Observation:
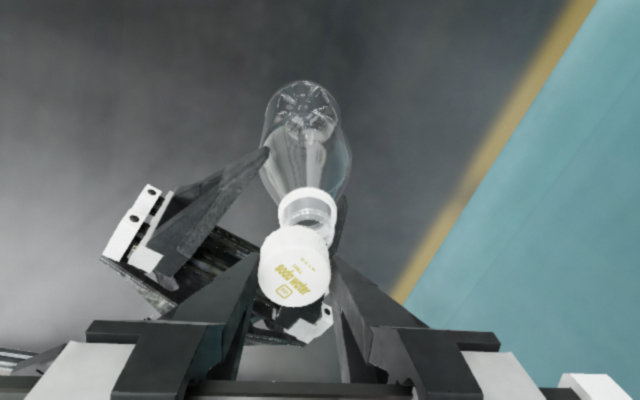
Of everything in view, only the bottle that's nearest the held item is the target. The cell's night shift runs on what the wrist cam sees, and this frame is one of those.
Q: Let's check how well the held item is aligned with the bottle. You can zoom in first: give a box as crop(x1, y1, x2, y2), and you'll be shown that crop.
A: crop(210, 180, 370, 340)
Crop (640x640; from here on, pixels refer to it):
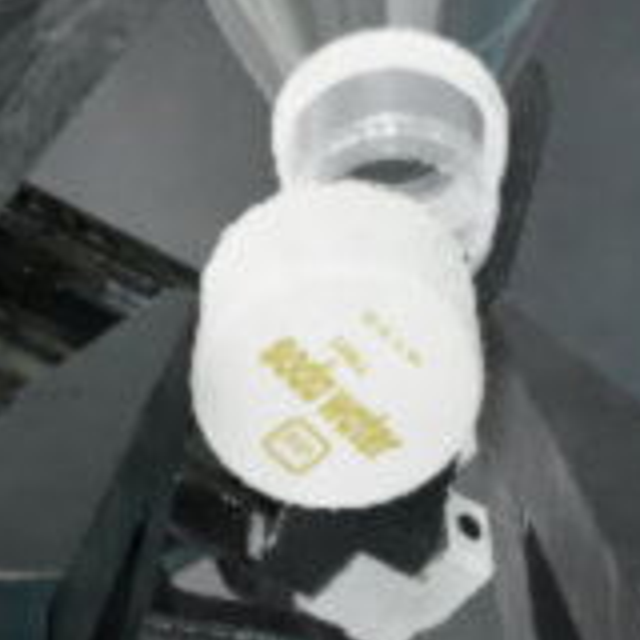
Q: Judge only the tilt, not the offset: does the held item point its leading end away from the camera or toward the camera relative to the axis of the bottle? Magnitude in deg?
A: 9° away
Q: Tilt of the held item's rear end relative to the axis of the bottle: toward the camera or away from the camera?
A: Toward
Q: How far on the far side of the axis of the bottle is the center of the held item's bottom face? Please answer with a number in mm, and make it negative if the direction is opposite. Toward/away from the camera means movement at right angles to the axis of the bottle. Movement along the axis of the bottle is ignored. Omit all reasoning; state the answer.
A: -3.4
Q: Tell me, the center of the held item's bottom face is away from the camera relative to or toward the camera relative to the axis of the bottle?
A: Toward
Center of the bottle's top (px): [395, 231]
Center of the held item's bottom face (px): [338, 300]
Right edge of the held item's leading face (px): [475, 295]
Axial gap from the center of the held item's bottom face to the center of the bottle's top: 16.8 mm
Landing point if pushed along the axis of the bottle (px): [339, 210]
